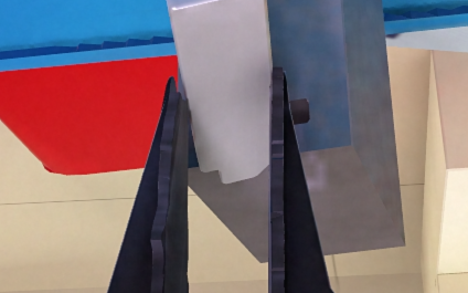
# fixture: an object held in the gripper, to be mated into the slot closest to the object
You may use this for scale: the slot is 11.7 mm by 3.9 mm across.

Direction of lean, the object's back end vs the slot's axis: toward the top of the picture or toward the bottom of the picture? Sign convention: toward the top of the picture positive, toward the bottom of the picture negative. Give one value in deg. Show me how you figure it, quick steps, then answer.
Leading end at (241, 171)
30 mm back along its center line: (222, 33)
If it were straight, that would be at (165, 74)
The difference has a component of 38.2 px toward the top of the picture
At about 7.58 px/mm, that's 38.2 / 7.58 = 5.0 mm
Its back end leans asin(5.0 / 30) = 10° that way, so its leading end points toward the bottom of the picture
=> 10
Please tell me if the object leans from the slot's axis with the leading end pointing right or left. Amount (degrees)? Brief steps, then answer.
Leading end at (241, 171)
30 mm back along its center line: (222, 33)
If it were straight, that would be at (165, 74)
The difference has a component of 53.2 px right
At about 8.24 px/mm, that's 53.2 / 8.24 = 6.5 mm
Its back end leans asin(6.5 / 30) = 13° that way, so its leading end points left
=> Left, 13°
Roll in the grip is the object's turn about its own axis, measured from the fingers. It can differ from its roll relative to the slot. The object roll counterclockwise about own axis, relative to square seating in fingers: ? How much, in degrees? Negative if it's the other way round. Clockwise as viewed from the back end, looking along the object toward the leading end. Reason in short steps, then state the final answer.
Across its leading end, its midline runs from (219, 176) to (264, 166)
Square in the fingers, that would run from (219, 172) to (264, 170)
So it's rolled about 15° counterclockwise
=> 15
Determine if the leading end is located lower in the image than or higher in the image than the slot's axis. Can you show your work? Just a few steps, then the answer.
Leading end at (241, 171), slot at (270, 115)
Gap along the axis ≈ 3.9 mm
Pushed straight in, it lands at (250, 181)
Its miss has a component of 63.6 px toward the bottom of the picture
Scale that way ≈ 6.42 px/mm
Offset = 63.6 / 6.42 = 9.9 mm
=> Lower
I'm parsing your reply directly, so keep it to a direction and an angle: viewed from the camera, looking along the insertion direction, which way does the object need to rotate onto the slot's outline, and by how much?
clockwise 14°
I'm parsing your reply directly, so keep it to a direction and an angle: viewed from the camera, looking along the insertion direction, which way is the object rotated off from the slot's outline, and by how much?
counterclockwise 14°
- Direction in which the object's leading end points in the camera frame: [0.05, 0.64, 0.76]
